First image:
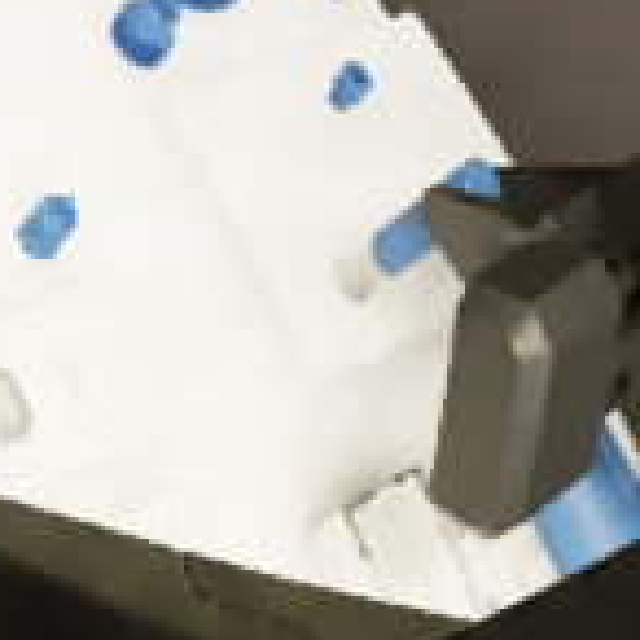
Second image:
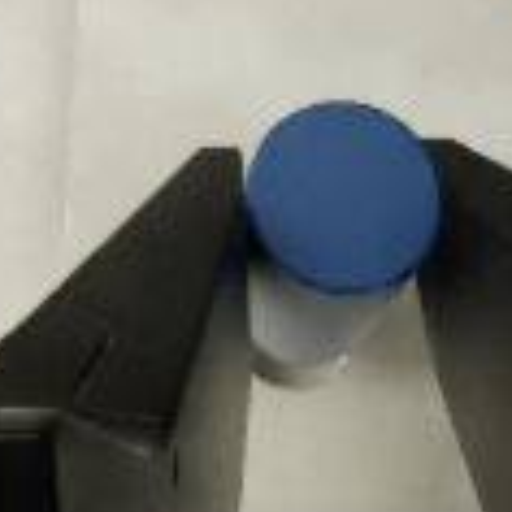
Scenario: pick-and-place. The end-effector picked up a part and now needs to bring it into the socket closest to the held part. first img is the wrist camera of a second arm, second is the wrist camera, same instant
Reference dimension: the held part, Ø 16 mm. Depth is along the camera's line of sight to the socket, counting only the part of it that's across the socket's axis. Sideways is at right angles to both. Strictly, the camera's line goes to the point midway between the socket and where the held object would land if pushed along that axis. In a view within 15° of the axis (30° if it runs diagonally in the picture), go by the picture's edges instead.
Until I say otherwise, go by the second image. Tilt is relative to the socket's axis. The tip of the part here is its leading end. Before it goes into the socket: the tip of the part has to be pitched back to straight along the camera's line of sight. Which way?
Toward the lens
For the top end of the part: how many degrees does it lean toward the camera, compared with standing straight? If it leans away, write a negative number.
+8°
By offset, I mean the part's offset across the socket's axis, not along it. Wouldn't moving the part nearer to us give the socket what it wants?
No
